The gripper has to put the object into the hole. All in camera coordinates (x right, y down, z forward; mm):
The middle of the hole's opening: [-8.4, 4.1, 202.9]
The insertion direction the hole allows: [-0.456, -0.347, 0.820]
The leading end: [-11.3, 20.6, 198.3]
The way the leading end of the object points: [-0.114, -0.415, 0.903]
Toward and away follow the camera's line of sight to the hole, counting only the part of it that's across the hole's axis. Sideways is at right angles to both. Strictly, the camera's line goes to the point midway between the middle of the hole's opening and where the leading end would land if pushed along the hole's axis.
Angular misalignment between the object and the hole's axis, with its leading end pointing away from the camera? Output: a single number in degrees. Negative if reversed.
12
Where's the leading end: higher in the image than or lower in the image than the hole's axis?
lower
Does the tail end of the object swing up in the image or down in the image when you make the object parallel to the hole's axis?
up
